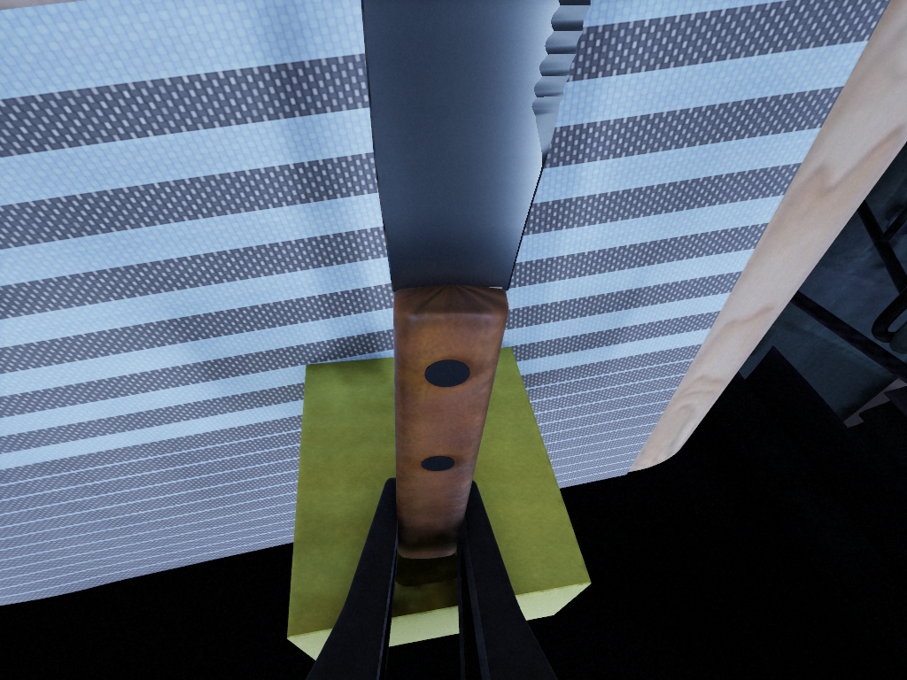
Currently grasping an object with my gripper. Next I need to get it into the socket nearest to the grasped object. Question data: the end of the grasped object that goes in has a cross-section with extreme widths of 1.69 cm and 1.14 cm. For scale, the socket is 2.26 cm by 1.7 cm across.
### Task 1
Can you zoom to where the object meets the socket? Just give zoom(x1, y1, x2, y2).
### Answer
zoom(340, 410, 540, 610)
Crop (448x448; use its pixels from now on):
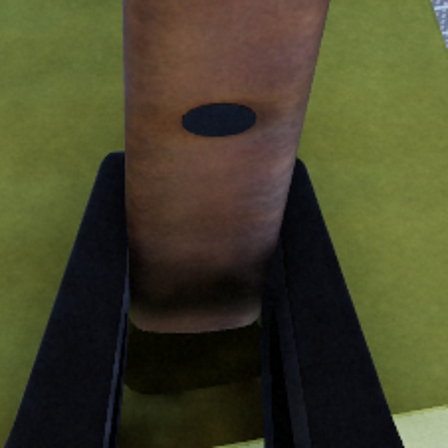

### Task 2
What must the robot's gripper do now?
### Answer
Roll the object 6° anticlockwise, as seen from its rear end. Then slide it straight in.

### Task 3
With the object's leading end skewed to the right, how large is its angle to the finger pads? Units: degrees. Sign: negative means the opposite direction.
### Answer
+1

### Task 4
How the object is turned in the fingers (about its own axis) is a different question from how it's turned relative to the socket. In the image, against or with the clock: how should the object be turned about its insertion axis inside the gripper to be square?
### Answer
with the clock

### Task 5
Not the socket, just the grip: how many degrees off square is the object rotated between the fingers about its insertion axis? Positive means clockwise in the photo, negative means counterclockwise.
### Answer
-2°

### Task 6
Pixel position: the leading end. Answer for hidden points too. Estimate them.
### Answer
(192,289)

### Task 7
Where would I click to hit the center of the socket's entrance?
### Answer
(202,315)

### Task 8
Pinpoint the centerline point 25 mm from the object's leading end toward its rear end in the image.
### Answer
(198,219)

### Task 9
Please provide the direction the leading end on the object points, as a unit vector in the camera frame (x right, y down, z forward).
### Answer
[-0.07, 0.65, 0.75]

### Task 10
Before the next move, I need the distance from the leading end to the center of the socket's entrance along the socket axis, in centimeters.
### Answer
0.39

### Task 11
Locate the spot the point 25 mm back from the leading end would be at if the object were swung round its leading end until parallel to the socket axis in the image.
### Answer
(197,214)

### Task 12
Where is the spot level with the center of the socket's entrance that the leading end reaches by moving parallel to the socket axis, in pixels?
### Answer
(191,299)
